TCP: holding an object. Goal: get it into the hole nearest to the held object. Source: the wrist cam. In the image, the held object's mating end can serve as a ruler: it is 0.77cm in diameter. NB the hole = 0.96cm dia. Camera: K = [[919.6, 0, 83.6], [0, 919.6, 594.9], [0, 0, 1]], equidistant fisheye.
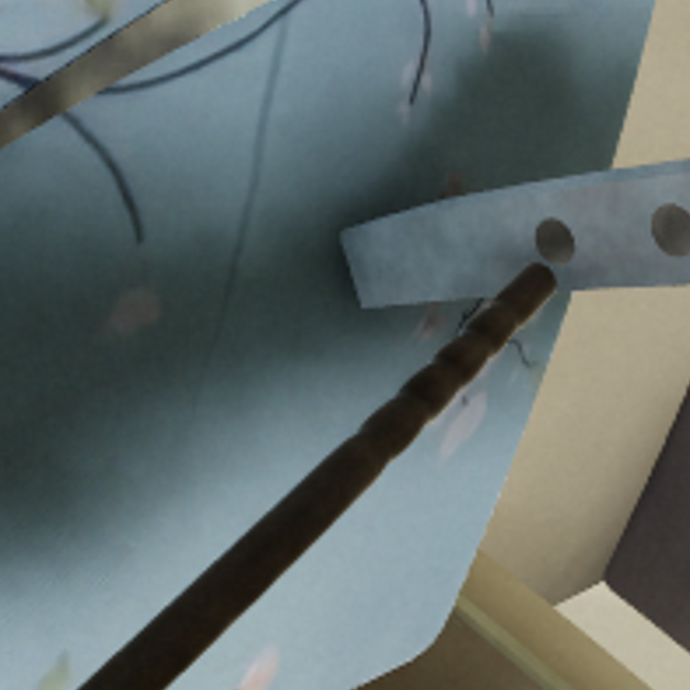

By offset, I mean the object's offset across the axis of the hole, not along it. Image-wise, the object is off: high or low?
Low
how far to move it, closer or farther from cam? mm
closer, 4.1 mm
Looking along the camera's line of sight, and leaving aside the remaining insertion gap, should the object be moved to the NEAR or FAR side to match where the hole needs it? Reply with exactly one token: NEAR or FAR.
NEAR
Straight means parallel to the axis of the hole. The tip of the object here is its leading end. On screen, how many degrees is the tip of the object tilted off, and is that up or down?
13°, up
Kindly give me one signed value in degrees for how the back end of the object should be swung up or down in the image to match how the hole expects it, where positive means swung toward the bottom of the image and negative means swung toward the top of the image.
-13°
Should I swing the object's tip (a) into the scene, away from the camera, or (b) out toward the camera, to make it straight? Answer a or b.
b
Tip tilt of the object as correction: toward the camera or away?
As correction, the tip should be tilted 5° toward the camera.
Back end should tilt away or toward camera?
away
